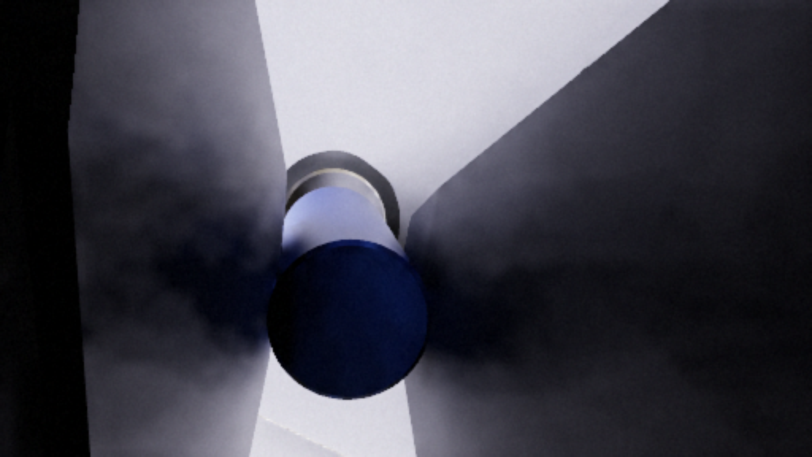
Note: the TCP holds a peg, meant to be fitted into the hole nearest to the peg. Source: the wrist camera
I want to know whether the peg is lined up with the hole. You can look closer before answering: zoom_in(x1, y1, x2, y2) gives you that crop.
zoom_in(280, 80, 530, 330)
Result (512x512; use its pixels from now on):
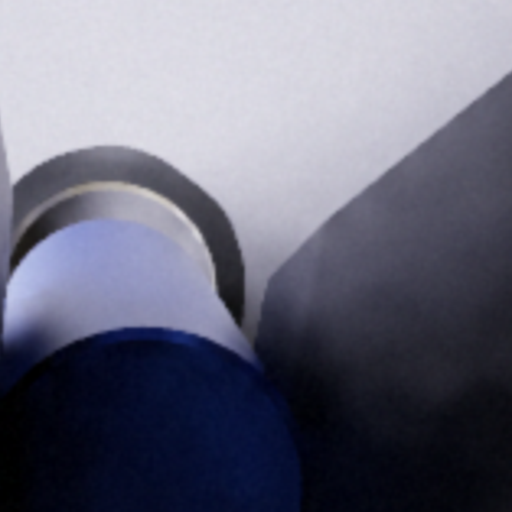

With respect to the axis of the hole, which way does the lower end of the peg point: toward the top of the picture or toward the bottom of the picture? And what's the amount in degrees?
10 degrees up

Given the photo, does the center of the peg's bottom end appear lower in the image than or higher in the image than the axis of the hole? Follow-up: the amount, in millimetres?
2.8 mm lower

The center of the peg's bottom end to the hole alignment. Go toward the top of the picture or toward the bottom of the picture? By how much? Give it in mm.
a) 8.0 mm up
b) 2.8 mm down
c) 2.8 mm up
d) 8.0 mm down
c

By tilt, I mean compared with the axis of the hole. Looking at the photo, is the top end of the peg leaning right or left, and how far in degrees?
Right, 3°

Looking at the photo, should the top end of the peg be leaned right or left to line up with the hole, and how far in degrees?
Left, 3°
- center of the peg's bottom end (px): [109, 323]
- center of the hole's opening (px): [106, 289]
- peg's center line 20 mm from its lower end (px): [119, 375]
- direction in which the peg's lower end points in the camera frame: [-0.12, -0.15, 0.98]
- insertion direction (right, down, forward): [-0.06, 0.02, 1.00]
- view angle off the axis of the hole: 2 degrees

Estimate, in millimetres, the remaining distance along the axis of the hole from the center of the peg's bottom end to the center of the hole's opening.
Hard to tell from nearly end-on: probably 0 to 10 mm. A side view would help.
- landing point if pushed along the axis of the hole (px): [111, 325]
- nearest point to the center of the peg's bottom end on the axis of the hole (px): [104, 285]
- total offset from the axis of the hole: 2.8 mm
